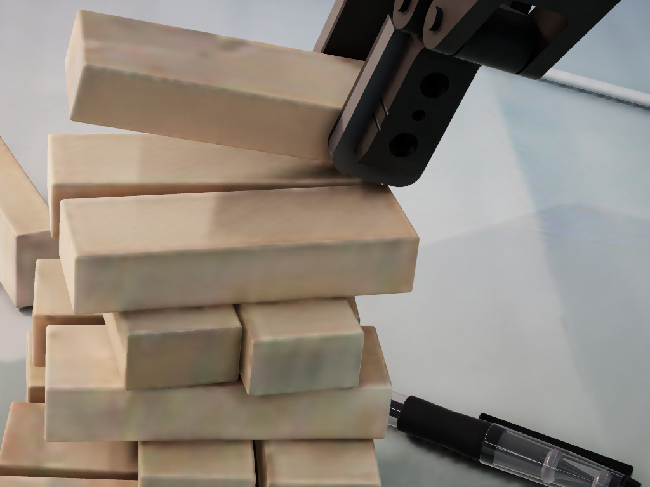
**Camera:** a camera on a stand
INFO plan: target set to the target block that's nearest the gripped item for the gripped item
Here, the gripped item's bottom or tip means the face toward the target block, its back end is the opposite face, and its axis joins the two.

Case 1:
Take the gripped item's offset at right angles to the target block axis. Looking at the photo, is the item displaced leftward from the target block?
No
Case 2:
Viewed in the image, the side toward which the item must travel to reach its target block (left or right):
Left
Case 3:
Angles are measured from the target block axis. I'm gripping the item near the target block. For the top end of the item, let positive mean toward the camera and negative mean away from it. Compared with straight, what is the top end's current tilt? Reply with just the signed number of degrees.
4.5
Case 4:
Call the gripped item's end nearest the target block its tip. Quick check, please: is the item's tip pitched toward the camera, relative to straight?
No
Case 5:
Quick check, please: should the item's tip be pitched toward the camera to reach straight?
Yes
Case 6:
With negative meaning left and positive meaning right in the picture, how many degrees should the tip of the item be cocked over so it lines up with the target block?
11.6°
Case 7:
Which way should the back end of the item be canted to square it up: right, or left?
It should be canted left.
